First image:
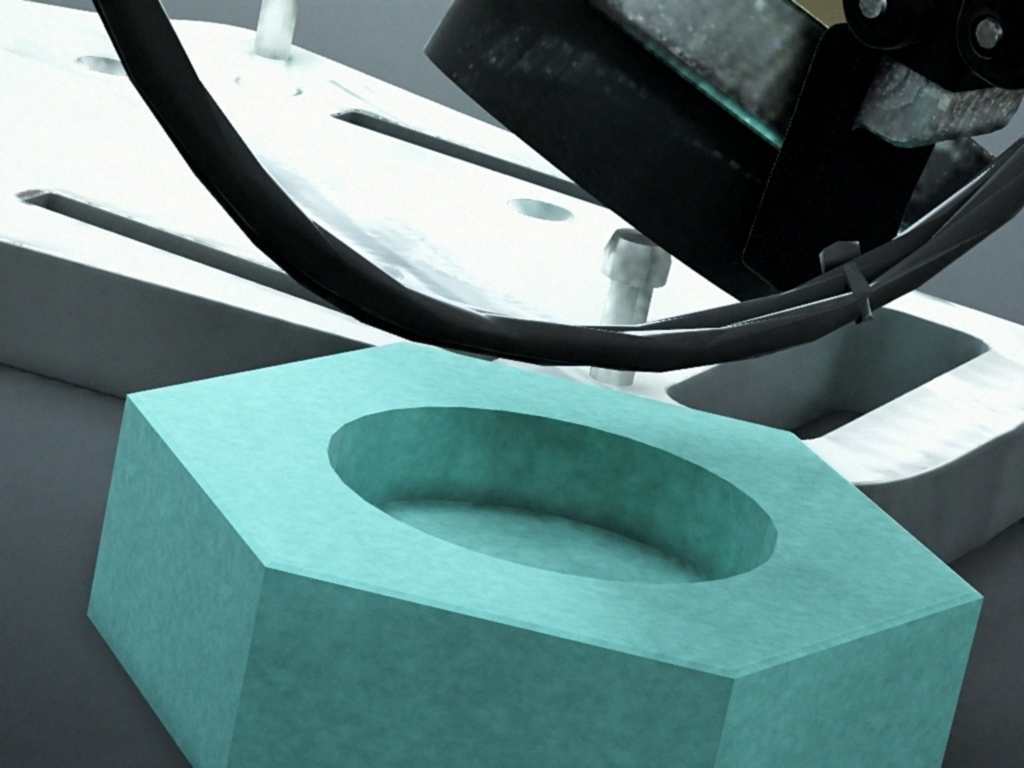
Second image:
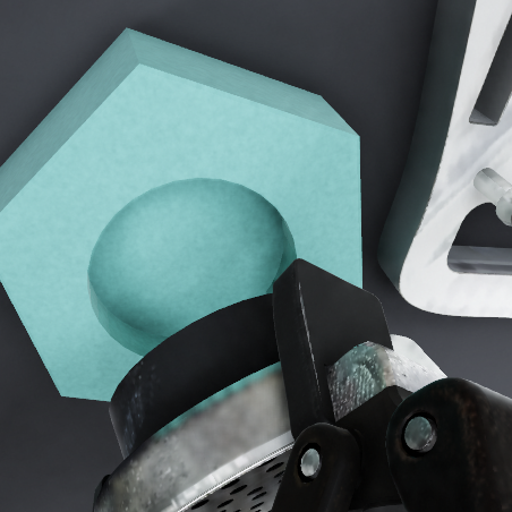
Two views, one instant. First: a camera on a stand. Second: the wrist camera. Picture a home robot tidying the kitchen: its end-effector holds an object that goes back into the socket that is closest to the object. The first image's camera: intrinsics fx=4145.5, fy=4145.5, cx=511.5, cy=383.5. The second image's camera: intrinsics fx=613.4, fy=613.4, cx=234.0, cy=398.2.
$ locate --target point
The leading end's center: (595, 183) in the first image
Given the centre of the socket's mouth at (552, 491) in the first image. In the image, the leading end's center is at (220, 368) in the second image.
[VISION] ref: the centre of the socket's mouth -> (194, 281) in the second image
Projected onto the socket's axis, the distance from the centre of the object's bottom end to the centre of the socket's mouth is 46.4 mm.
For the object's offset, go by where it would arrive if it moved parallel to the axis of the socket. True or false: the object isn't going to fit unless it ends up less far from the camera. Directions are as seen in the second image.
False

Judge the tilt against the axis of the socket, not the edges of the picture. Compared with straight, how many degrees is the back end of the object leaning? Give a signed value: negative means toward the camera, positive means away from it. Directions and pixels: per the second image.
+25°

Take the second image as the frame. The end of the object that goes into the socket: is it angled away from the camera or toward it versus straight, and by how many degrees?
Toward the camera, 25°

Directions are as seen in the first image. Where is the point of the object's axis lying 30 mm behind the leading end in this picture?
(724, 12)

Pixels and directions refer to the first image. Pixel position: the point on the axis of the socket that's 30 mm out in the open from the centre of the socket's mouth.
(594, 296)

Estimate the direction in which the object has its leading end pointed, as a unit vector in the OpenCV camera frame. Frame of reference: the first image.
[-0.60, 0.79, 0.11]

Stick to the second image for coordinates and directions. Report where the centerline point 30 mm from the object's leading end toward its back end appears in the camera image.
(275, 468)

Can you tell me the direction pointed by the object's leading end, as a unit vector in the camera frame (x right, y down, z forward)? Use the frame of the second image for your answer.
[-0.45, -0.83, 0.33]

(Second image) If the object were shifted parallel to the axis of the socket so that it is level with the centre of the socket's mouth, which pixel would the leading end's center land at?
(191, 272)

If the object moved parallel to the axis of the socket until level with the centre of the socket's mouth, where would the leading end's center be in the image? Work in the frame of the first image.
(530, 486)

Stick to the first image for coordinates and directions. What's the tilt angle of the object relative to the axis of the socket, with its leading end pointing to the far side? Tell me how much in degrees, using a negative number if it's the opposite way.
-11

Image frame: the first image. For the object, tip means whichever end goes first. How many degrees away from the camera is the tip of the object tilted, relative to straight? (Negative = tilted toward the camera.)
-11°

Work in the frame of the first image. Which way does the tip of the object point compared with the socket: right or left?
Left

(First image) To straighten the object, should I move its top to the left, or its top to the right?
Top to the left
